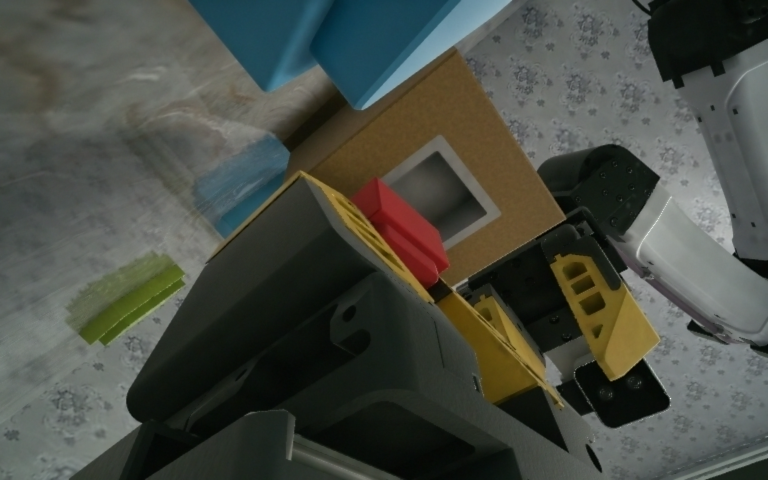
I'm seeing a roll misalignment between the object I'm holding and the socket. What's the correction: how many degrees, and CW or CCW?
5° CW
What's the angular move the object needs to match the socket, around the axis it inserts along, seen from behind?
5 degrees clockwise
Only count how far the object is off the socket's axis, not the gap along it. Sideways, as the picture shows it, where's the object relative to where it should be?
Too far left
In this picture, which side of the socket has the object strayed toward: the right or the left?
It has strayed toward the left.
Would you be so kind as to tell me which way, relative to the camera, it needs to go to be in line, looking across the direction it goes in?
Away from the camera
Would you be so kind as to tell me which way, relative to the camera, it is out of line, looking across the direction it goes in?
Toward the camera
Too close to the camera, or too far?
Too close.
